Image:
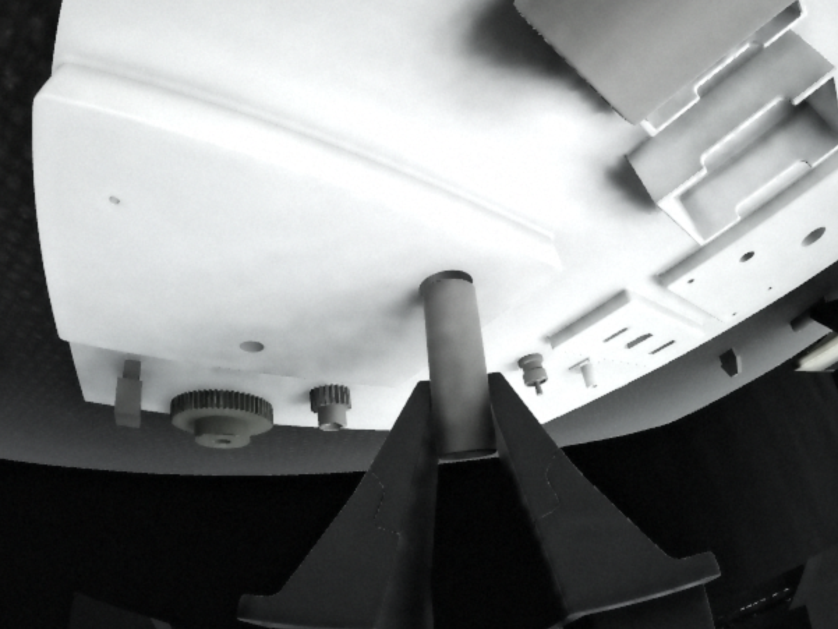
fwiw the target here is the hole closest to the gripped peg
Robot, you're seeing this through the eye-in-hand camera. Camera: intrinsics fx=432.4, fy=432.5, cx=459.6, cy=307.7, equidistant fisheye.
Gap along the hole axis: 2.9 mm
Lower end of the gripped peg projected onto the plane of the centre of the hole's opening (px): (447, 283)
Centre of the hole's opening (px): (445, 286)
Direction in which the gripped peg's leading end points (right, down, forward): [-0.11, -0.89, 0.44]
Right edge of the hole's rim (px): (472, 280)
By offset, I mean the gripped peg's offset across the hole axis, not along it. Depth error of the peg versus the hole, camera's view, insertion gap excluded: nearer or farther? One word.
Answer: nearer
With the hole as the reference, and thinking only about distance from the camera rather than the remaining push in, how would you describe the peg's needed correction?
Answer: Further from the camera
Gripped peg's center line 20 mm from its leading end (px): (455, 352)
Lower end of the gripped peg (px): (449, 291)
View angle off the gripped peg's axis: 62°
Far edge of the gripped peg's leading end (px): (451, 302)
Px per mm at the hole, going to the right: 3.2
